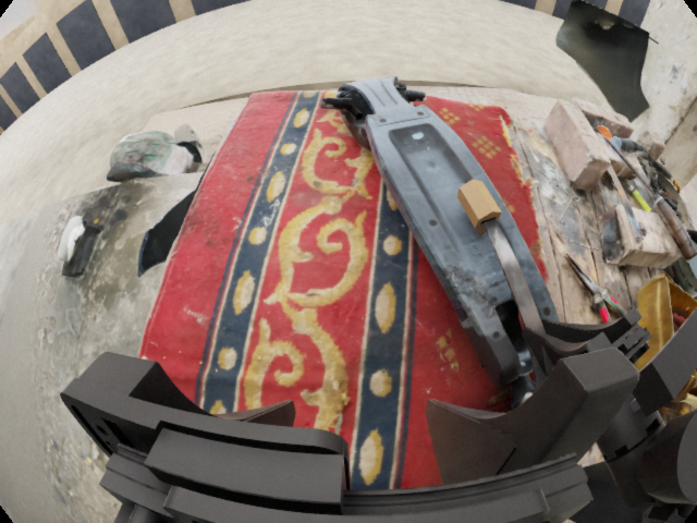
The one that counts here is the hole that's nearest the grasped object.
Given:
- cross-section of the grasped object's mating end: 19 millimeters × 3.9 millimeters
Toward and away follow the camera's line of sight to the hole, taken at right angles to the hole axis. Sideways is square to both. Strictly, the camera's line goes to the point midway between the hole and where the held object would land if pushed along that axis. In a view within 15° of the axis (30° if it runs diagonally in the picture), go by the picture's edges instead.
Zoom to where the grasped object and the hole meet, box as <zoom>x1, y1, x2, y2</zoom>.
<zoom>440, 180, 550, 290</zoom>
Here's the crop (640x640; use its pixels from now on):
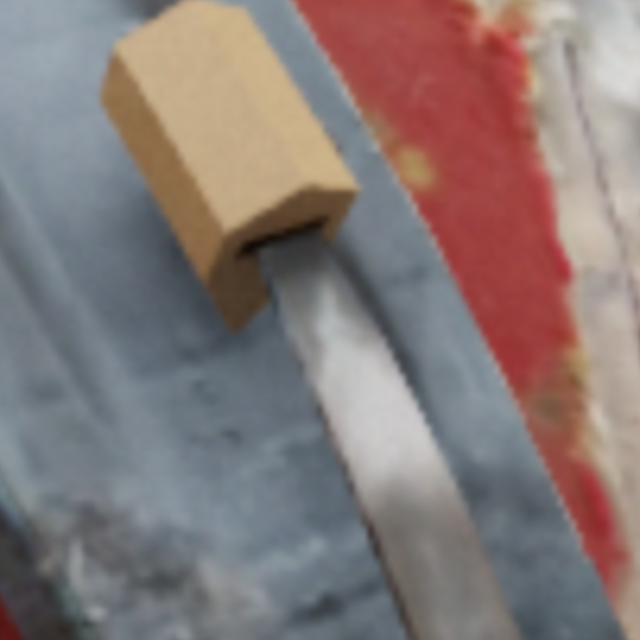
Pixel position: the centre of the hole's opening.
(282, 237)
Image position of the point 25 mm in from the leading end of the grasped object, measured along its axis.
(340, 353)
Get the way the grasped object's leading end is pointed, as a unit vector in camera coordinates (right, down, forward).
[-0.28, -0.90, 0.34]
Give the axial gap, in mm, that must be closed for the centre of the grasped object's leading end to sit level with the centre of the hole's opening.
0.9 mm
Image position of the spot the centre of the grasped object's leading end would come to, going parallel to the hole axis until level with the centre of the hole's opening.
(283, 235)
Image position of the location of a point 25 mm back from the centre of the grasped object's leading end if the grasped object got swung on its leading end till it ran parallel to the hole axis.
(346, 346)
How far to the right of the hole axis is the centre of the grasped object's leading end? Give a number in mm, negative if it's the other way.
0.5
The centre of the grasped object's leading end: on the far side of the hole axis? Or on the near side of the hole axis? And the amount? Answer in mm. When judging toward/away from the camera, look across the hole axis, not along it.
Can't tell exactly from this view: probably between 2.0 mm to the near side and 12.0 mm to the far side. A closer look or another angle would help.
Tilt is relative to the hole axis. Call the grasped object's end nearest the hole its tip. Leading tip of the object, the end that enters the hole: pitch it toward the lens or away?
Away
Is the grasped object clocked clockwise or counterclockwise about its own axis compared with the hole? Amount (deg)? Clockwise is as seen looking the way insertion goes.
Unclear from this view: probably between 20 deg clockwise and 12 deg counterclockwise. A closer look or another angle would help.
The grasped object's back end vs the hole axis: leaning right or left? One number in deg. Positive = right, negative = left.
-4
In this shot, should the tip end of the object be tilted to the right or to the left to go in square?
It should be tilted to the left.
